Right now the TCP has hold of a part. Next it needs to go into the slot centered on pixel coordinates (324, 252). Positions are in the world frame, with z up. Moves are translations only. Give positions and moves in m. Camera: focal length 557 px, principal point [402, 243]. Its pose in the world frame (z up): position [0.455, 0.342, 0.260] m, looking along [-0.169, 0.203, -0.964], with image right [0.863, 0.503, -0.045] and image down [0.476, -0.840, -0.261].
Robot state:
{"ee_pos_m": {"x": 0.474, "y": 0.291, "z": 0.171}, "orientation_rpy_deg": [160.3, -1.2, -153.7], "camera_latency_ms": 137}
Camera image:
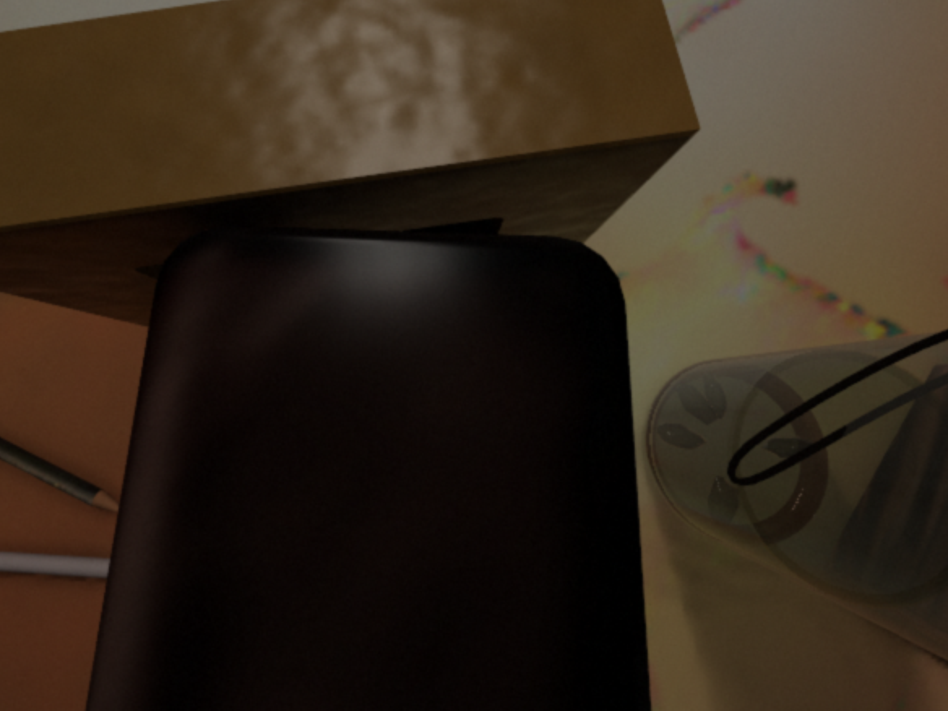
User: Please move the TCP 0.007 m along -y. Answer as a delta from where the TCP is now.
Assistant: {"x": 0.000, "y": -0.007, "z": 0.000}
